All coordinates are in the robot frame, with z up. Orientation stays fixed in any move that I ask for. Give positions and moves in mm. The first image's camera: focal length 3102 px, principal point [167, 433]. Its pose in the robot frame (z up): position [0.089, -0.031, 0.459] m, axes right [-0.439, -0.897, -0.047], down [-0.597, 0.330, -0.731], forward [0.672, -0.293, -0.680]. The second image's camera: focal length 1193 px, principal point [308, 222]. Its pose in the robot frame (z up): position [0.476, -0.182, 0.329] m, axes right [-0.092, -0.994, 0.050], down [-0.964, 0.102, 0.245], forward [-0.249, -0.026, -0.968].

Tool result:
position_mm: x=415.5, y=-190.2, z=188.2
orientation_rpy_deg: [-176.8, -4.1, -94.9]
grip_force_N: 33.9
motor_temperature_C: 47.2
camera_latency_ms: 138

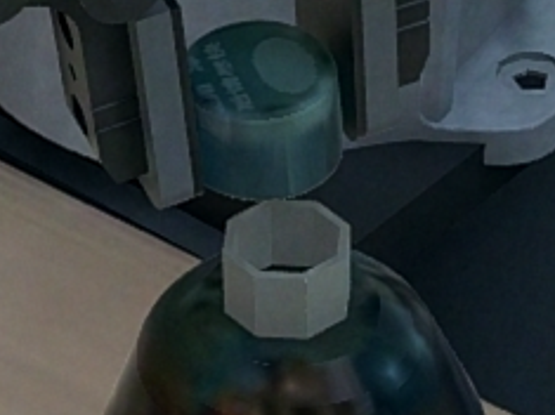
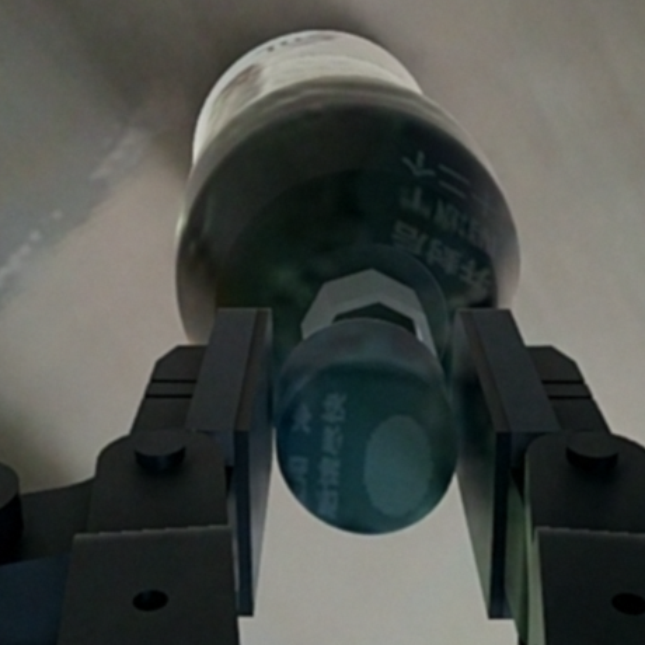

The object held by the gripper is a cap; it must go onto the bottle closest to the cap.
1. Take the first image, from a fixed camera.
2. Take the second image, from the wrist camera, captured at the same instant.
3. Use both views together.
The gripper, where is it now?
x=415.5, y=-190.2, z=188.2

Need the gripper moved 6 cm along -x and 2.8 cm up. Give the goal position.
x=355.5, y=-190.2, z=216.2

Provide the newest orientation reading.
[-176.8, -4.1, -94.9]

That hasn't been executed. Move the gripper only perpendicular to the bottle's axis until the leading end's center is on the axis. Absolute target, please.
x=415.3, y=-193.3, z=188.2
